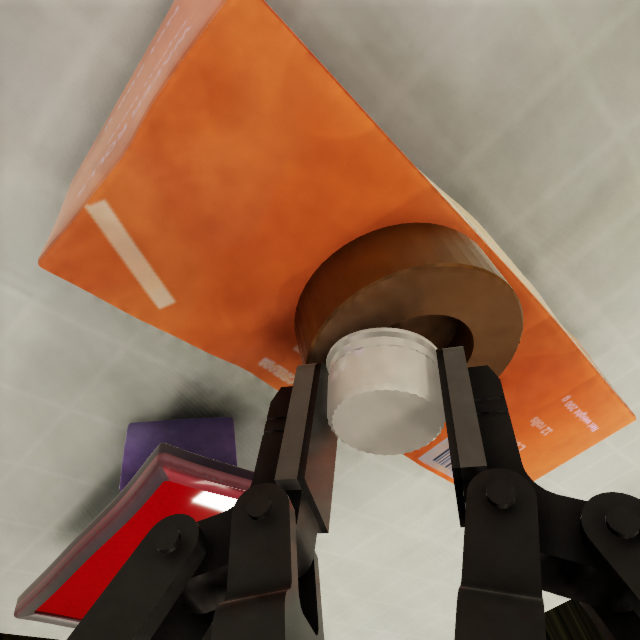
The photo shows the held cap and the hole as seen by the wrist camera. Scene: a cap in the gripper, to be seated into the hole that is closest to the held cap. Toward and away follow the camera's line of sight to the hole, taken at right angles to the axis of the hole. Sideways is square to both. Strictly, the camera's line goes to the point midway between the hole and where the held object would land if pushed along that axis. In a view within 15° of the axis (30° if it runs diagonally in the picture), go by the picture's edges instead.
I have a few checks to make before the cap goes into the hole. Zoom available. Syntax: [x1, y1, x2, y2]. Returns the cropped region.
[250, 250, 550, 550]
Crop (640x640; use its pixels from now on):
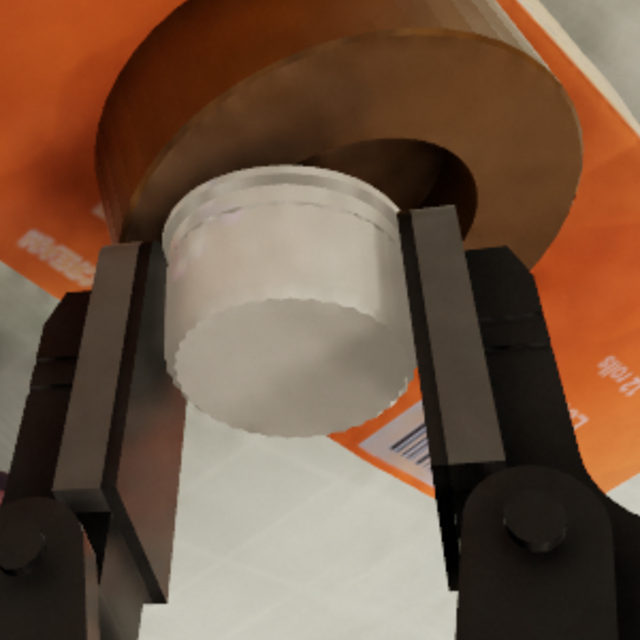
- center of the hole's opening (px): [355, 231]
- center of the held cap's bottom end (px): [285, 251]
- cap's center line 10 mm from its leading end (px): [286, 310]
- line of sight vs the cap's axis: 46 deg
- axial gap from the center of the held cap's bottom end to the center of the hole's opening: 4.9 mm
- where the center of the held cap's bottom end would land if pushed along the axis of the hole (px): [275, 225]
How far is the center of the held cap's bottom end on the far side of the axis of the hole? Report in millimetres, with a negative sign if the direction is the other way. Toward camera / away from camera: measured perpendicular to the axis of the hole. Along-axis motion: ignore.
-7.3
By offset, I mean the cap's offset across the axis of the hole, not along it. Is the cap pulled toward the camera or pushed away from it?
pulled
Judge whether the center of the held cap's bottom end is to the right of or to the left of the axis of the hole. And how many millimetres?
9.4 mm left
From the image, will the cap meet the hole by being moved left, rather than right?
No
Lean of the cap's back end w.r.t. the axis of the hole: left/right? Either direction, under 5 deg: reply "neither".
left
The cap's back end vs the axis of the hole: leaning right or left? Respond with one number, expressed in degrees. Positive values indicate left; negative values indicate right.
15
